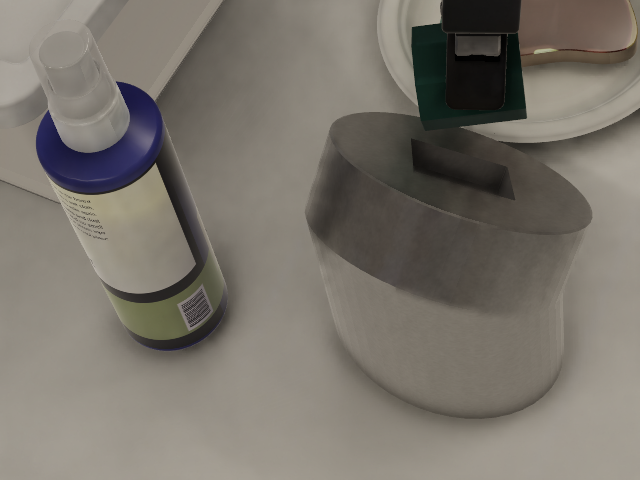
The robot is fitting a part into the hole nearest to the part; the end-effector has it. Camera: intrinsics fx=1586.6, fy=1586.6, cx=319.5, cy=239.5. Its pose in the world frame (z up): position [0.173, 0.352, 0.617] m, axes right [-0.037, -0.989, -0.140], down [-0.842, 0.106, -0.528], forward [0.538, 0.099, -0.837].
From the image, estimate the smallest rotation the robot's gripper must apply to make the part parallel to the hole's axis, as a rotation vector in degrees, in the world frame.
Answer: [24, 12, -11]

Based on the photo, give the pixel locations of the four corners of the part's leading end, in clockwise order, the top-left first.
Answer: [424, 109], [525, 96], [527, 120], [424, 133]

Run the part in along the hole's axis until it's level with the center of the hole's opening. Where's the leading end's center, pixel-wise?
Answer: [457, 164]

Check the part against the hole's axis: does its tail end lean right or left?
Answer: Left

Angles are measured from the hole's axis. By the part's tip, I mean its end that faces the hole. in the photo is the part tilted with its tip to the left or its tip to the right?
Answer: right

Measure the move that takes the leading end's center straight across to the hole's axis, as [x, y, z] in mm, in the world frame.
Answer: [-3.0, -1.6, 1.2]

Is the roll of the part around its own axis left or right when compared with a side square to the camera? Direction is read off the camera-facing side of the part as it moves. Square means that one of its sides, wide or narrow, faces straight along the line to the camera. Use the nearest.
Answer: Left

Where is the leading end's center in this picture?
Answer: [475, 114]

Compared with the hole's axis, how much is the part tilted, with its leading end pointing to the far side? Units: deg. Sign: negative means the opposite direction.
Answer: 17.2

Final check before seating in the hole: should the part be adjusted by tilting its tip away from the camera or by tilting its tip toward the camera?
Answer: It should be adjusted by tilting its tip 17.2° toward the camera.

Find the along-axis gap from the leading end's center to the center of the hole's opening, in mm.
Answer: 22.0 mm

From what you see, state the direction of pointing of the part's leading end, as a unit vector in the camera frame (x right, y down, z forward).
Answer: [0.17, 0.82, 0.55]

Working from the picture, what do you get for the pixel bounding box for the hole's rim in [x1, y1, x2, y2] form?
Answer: [410, 138, 515, 200]

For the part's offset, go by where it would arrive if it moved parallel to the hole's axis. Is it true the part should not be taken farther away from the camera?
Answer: Yes

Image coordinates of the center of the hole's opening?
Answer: [461, 168]

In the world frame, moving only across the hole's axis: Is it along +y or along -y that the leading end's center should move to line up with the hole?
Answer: -y
